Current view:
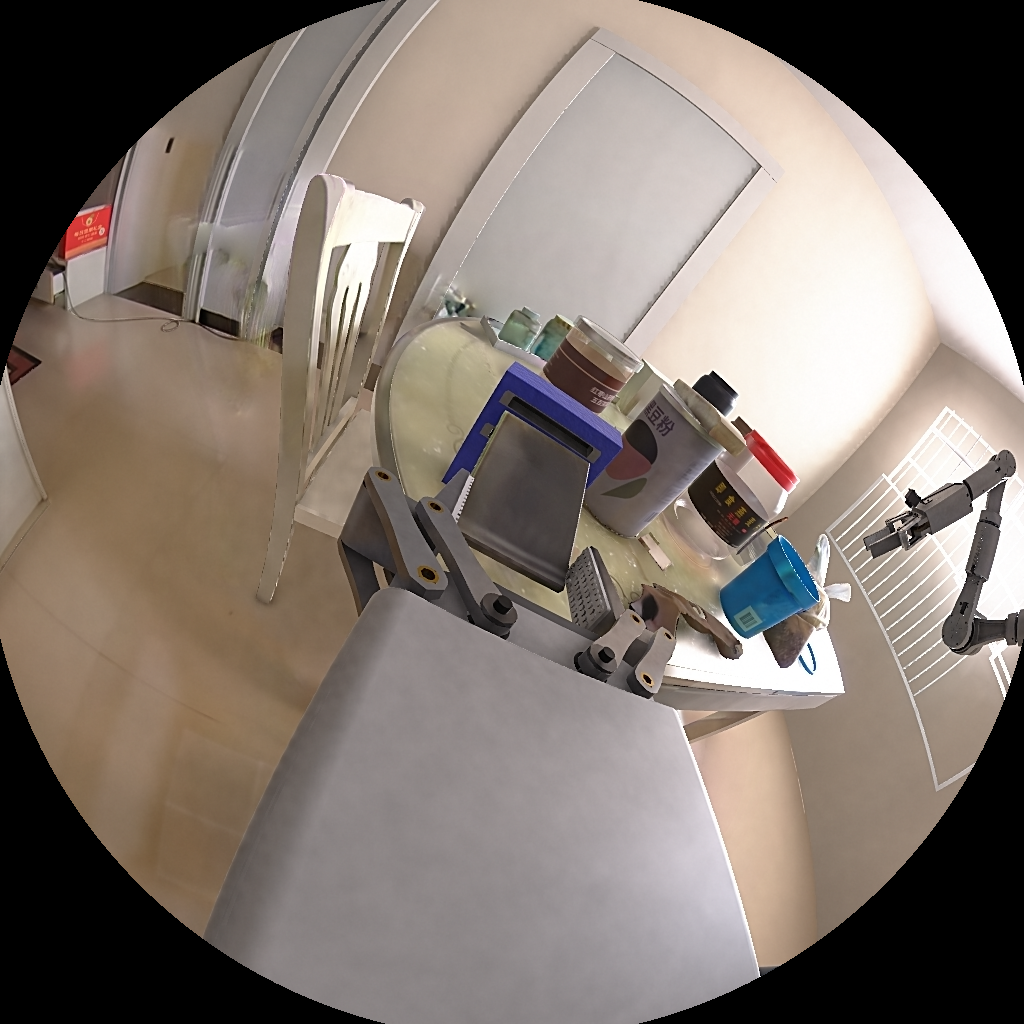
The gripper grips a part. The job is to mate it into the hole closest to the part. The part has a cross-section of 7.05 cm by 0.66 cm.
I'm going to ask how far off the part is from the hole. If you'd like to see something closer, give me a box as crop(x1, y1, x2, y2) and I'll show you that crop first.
crop(350, 330, 640, 620)
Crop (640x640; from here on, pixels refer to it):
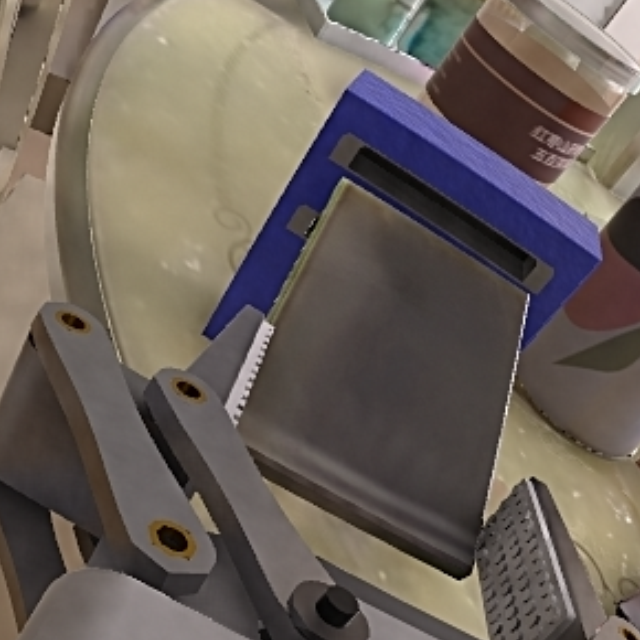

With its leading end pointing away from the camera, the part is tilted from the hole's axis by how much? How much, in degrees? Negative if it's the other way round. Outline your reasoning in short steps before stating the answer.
Leading end at (435, 241)
50 mm back along its center line: (398, 350)
If it were straight, that would be at (412, 318)
The difference has a component of 37.1 px away from the camera
At about 3.2 px/mm, that's 37.1 / 3.2 = 11.6 mm
Its back end leans asin(11.6 / 50) = 13° that way, so its leading end points toward the camera
Answer: -13

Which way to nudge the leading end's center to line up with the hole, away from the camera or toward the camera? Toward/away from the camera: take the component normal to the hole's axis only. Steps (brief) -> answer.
Leading end at (435, 241), hole at (444, 213)
Gap along the axis ≈ 29.0 mm
Pushed straight in, it lands at (445, 207)
Its miss has a component of 6.3 px toward the camera
Scale that way ≈ 2.64 px/mm
Offset = 6.3 / 2.64 = 2.4 mm
Answer: away

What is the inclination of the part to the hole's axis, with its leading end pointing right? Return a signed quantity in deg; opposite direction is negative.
1
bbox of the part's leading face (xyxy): [335, 174, 531, 305]
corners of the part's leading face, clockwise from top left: (344, 174), (531, 293), (519, 305), (335, 188)
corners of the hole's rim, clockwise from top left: (362, 143), (539, 262), (522, 282), (347, 167)
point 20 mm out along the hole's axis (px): (438, 236)
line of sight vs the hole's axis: 23 degrees
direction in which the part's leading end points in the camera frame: [0.27, -0.73, 0.63]
